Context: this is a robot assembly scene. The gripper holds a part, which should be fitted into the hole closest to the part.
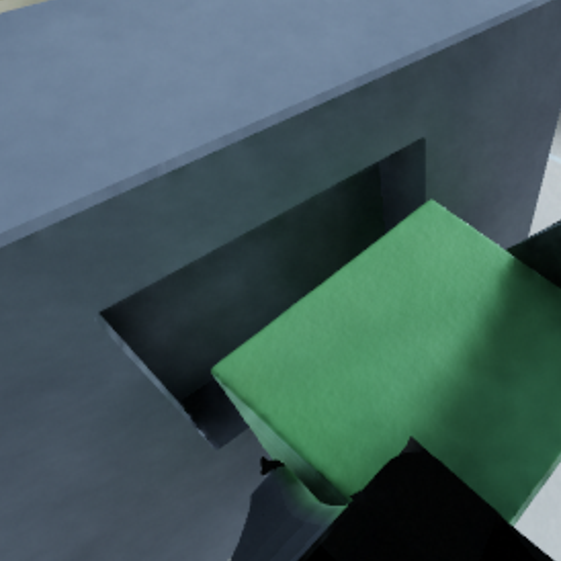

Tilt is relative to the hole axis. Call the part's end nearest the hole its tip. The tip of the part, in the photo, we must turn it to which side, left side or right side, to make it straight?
right
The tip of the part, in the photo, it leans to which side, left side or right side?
left
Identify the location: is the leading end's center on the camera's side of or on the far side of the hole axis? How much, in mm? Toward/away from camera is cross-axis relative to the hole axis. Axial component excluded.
Far side, 7.1 mm
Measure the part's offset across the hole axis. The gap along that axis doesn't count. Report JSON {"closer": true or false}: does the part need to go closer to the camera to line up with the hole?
{"closer": true}
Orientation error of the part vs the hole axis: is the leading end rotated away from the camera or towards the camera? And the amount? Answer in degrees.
Towards, 1°
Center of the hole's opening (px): [313, 305]
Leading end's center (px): [348, 337]
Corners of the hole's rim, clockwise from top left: [87, 318], [425, 135], [424, 298], [216, 451]
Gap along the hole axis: 3.7 mm
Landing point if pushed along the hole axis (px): [333, 320]
